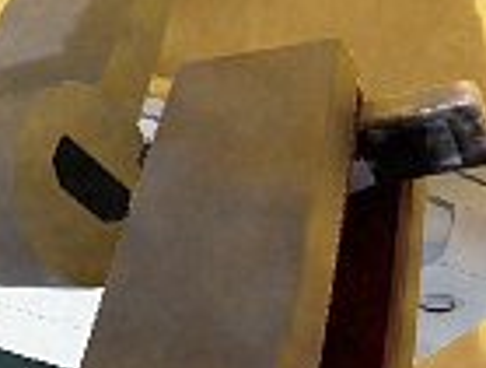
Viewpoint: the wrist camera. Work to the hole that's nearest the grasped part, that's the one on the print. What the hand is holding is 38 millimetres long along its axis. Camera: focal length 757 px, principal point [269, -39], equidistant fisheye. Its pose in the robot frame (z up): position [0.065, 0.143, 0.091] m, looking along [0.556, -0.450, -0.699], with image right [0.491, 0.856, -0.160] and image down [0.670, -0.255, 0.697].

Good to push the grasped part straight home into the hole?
No. Tilt the grasped part's back end 5° towards the camera, pivoting on its leading end. Move the grasped part 4.3 mm towards the camera. Then push it straight in.
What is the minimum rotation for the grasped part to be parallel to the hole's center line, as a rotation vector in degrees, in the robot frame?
[3, 0, 4]
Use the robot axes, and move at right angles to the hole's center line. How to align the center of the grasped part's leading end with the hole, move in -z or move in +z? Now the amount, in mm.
+z, 2.2 mm
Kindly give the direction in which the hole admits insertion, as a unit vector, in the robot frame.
[0.00, -1.00, 0.00]
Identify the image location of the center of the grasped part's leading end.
[160, 179]
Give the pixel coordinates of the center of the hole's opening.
[91, 184]
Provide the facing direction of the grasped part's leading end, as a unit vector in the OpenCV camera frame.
[-0.90, 0.25, 0.37]
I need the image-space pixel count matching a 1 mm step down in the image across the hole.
8.6
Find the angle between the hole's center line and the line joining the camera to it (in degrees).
47°
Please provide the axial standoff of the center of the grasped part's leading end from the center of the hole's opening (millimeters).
6.7 mm
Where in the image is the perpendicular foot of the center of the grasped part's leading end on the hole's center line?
[135, 179]
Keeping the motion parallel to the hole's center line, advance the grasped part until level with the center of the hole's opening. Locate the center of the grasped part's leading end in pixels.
[116, 184]
